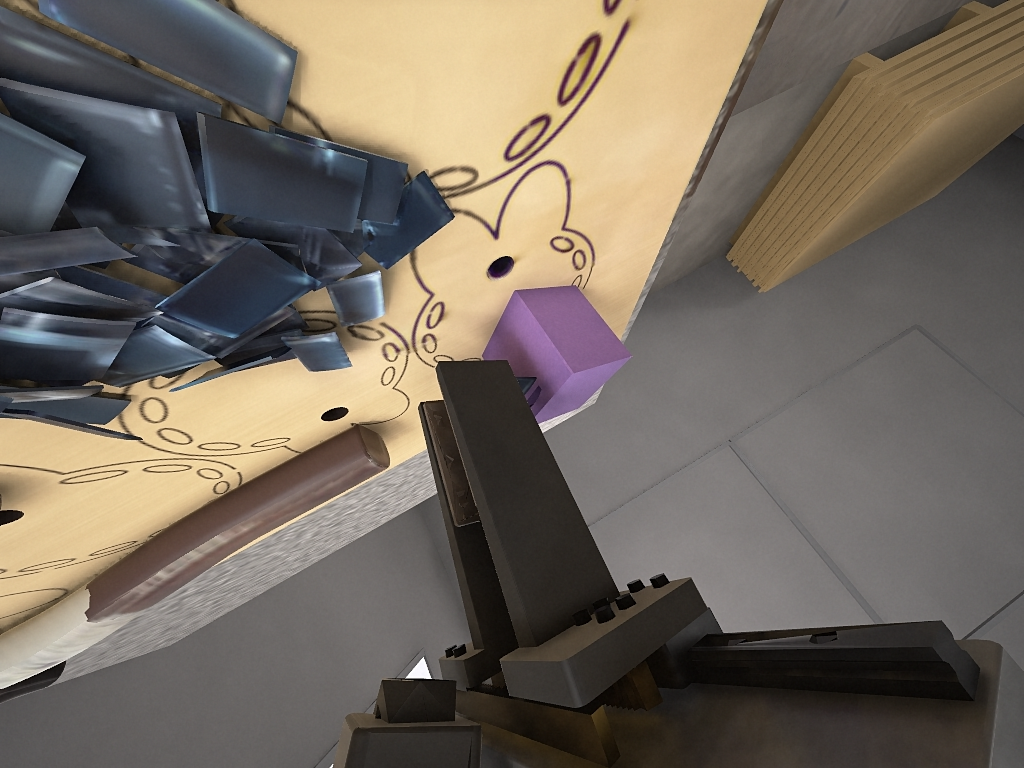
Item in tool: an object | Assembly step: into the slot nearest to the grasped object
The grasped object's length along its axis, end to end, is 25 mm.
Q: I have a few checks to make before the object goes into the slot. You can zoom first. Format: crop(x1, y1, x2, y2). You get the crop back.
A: crop(480, 320, 580, 420)
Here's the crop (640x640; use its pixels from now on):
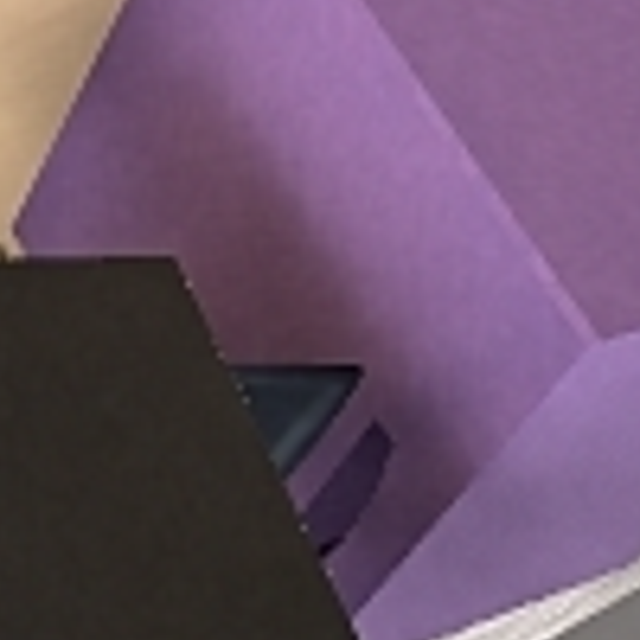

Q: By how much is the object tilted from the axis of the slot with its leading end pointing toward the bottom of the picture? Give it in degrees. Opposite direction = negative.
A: +14

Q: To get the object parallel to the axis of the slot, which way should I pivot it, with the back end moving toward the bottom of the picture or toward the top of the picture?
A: down

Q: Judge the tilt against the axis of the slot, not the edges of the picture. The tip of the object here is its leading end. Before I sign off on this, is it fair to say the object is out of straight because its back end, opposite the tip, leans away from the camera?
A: Yes

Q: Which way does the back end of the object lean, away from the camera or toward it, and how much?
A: Away from the camera, 4 degrees.

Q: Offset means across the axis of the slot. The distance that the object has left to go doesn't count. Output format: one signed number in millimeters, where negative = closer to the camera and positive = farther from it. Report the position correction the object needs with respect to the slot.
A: 2

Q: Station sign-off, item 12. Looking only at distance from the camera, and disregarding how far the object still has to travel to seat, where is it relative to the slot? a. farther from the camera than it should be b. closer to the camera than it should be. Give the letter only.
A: b

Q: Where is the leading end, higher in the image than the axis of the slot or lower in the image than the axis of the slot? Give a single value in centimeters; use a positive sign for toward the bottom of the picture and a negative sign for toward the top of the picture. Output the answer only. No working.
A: -0.5

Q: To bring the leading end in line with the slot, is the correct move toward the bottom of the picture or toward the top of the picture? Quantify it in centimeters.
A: 0.5 cm down

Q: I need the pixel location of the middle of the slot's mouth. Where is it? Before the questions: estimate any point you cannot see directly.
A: (329, 517)

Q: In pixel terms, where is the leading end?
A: (308, 443)

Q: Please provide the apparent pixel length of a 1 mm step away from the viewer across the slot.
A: 9.5

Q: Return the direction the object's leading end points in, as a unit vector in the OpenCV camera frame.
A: [0.87, 0.00, 0.49]

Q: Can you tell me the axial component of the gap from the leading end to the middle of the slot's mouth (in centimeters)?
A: 0.1

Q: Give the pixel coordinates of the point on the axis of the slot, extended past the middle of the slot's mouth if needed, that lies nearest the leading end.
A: (315, 521)

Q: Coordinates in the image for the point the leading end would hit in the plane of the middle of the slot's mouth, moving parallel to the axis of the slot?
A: (322, 439)
